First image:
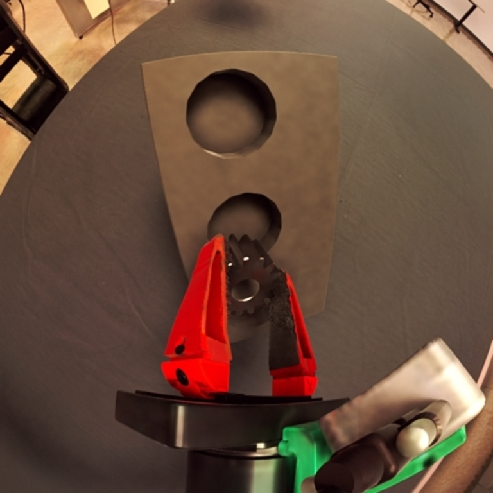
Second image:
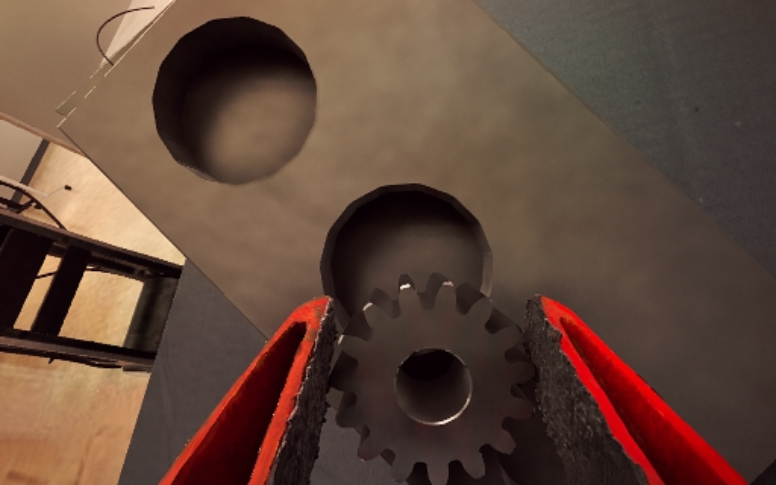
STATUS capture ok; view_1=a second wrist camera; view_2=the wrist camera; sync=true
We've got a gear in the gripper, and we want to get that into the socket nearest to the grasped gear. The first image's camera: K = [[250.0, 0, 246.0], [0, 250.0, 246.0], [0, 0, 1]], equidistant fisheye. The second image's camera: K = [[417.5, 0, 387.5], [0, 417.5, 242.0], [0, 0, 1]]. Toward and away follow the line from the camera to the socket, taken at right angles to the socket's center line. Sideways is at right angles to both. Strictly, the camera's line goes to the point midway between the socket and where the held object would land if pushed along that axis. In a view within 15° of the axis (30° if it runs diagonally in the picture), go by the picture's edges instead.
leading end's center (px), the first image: [232, 263]
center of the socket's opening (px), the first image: [245, 230]
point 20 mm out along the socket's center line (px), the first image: [257, 247]
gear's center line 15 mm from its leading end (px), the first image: [239, 278]
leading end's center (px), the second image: [424, 351]
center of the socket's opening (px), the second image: [405, 269]
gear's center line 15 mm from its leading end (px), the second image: [429, 369]
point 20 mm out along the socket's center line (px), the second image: [404, 274]
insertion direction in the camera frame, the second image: [0.06, 0.01, 1.00]
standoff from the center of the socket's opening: 3.2 mm
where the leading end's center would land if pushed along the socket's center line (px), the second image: [424, 348]
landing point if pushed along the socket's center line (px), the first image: [230, 260]
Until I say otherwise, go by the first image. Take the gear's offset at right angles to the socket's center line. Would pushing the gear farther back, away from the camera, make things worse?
Yes
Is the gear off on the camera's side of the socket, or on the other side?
the other side
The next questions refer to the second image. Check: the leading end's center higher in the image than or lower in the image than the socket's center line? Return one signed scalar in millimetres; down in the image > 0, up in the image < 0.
21.3
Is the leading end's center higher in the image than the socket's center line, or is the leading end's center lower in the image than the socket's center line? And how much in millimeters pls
lower, 21.3 mm
